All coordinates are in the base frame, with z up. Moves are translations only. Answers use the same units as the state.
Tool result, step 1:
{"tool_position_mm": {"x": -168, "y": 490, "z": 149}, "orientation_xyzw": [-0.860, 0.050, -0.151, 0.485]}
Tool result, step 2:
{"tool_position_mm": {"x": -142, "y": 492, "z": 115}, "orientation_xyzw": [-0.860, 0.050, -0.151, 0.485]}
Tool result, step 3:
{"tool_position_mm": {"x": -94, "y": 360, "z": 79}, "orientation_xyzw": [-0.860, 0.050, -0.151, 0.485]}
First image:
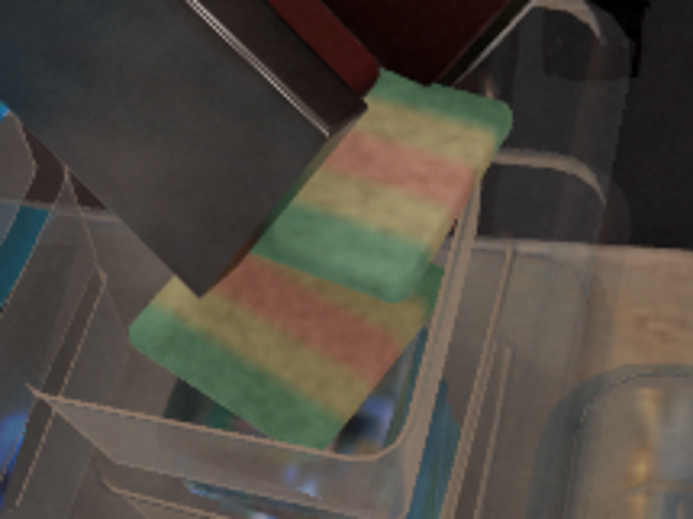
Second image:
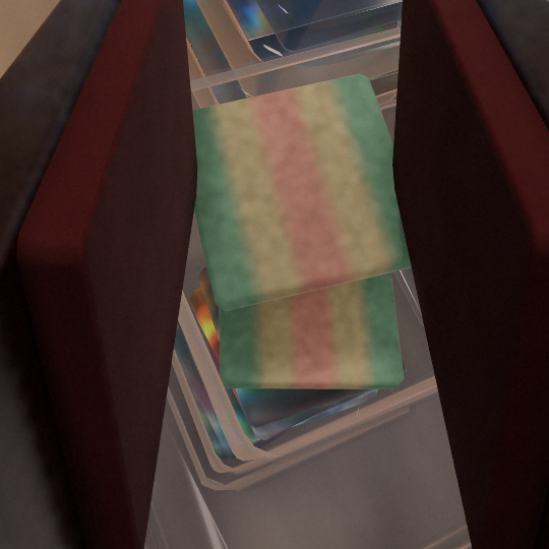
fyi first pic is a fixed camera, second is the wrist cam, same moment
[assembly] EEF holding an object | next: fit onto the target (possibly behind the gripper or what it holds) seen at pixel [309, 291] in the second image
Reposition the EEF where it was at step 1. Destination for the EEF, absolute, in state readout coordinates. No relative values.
{"x": -168, "y": 490, "z": 149}
